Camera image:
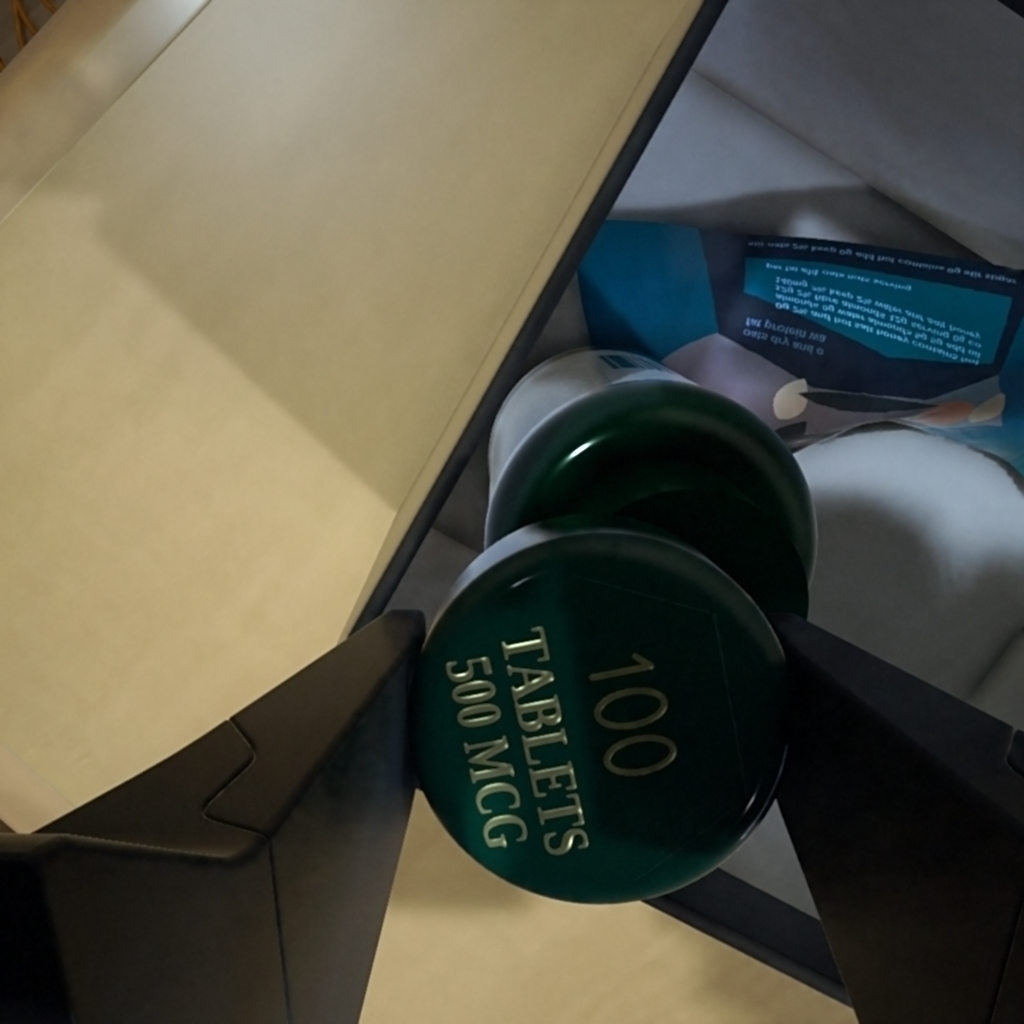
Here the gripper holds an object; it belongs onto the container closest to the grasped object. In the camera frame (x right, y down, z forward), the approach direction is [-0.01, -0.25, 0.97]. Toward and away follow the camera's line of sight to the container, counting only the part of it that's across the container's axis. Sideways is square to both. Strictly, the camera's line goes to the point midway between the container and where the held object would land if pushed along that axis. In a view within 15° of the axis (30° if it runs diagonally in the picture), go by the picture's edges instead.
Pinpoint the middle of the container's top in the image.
(684, 610)
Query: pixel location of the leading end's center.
(589, 674)
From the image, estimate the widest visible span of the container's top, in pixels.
252 px
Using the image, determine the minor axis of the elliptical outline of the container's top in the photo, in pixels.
231 px
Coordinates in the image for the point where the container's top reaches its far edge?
(723, 716)
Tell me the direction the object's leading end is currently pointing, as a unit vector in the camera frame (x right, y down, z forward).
[0.01, -0.14, 0.99]
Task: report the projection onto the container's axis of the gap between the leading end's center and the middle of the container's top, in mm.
5.3 mm
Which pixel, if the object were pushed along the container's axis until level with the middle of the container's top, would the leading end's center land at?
(585, 656)
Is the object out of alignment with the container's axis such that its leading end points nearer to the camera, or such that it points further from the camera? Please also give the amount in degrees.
further, 6 degrees
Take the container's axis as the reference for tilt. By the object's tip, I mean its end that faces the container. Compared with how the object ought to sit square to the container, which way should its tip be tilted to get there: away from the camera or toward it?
Toward it
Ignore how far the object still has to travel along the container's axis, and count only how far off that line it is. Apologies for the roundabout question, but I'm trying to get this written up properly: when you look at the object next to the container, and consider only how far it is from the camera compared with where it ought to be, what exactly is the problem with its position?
It's too far from the camera
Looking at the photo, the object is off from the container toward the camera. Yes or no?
No
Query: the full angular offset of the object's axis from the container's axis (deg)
6 degrees
